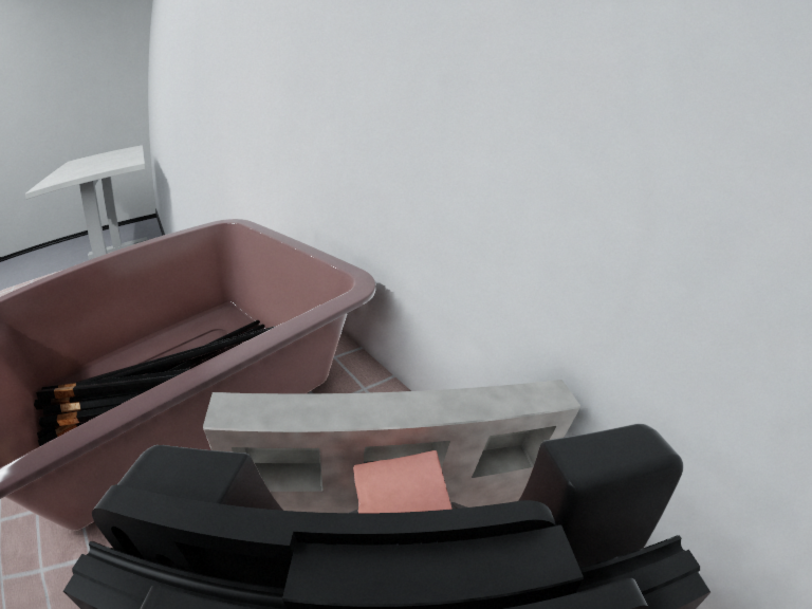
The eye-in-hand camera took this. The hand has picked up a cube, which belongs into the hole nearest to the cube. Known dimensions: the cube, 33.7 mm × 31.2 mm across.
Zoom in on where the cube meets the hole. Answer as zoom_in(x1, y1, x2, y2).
zoom_in(300, 390, 480, 570)
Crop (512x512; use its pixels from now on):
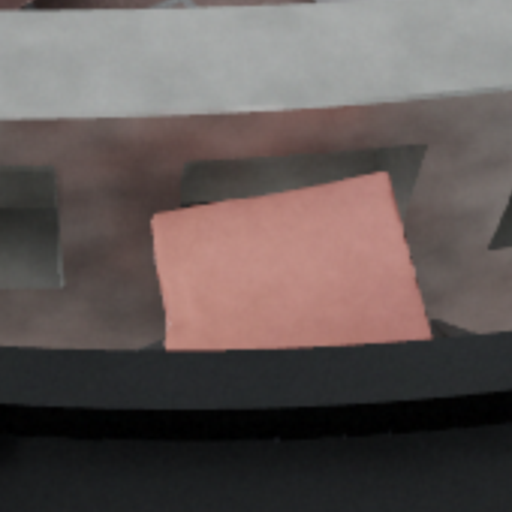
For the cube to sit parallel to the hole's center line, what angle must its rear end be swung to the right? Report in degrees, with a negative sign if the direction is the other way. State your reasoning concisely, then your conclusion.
Leading end at [279, 240]
10 mm back along its center line: [291, 297]
If it were straight, that would be at [291, 295]
The difference has a component of 1.3 px to the left
At about 6.92 px/mm, that's 1.3 / 6.92 = 0.2 mm
Its rear end leans asin(0.2 / 10) = 1° that way, so its leading end points to the right
So: 1
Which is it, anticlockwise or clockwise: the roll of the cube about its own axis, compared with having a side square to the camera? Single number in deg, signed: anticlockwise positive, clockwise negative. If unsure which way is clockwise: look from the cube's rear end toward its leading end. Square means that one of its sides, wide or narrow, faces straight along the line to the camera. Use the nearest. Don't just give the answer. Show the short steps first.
Across its leading end, its midline runs from [169, 258] to [389, 218]
Square to the camera, that would run from [169, 257] to [389, 218]
So it's rolled about 1° anticlockwise
So: 1
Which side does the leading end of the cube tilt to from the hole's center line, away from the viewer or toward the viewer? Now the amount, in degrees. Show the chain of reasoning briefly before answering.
Leading end at [279, 240]
10 mm back along its center line: [291, 297]
If it were straight, that would be at [291, 295]
The difference has a component of 2.7 px away from the viewer
At about 3.25 px/mm, that's 2.7 / 3.25 = 0.8 mm
Its rear end leans asin(0.8 / 10) = 5° that way, so its leading end points toward the viewer
So: 5° toward
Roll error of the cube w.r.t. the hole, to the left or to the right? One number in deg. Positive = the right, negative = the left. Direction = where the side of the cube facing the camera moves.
-13
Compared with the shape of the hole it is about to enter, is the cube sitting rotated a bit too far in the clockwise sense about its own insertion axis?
No
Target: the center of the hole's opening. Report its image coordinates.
[295, 219]
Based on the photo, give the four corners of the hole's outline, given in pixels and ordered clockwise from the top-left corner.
[182, 161], [428, 142], [389, 264], [175, 283]
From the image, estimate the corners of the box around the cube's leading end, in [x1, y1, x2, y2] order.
[149, 166, 391, 299]
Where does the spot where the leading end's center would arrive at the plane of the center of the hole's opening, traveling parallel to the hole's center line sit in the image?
[276, 222]
